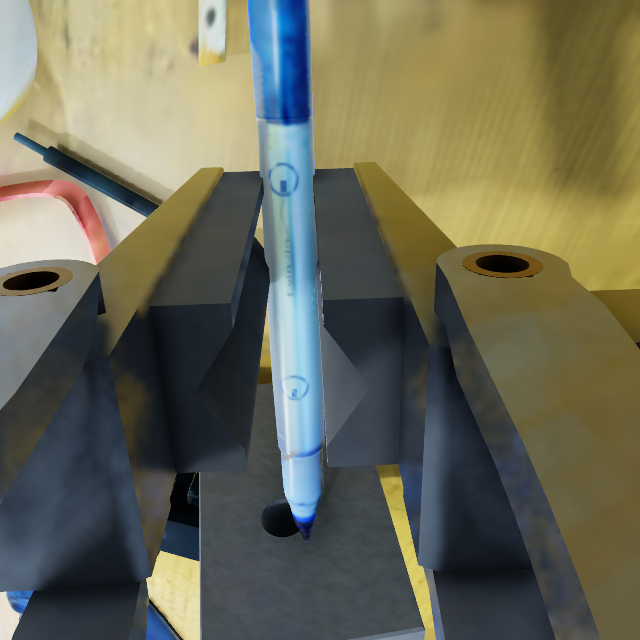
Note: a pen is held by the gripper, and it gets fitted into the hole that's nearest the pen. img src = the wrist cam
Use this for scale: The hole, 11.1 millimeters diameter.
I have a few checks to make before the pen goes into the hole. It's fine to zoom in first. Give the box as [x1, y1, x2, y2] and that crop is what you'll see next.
[150, 370, 420, 640]
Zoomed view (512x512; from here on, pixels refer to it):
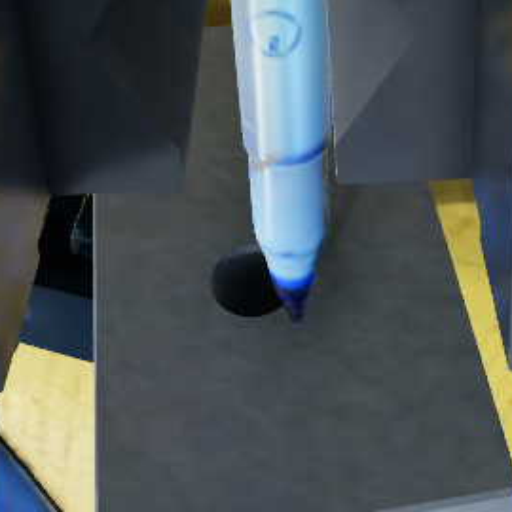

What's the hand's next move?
Swing the pen's rear end 11.1° nearer to the camera, pivoting on its leading end. Move the pen 5.1 mm to the left and 8.5 mm further from the camera. Then push it straight in.

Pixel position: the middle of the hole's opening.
(253, 279)

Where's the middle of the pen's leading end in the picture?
(296, 325)

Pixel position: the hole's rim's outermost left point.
(210, 283)

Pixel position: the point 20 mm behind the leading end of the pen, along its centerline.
(290, 196)

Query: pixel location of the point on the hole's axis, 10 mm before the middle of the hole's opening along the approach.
(249, 230)

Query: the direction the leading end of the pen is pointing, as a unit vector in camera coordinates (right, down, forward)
[0.03, 0.90, 0.43]

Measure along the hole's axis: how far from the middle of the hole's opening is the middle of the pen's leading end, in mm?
1.7 mm

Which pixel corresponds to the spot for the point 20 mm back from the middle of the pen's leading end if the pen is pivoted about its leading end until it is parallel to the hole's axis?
(290, 221)

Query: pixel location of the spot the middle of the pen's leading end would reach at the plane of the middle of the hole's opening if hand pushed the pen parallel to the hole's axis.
(297, 333)
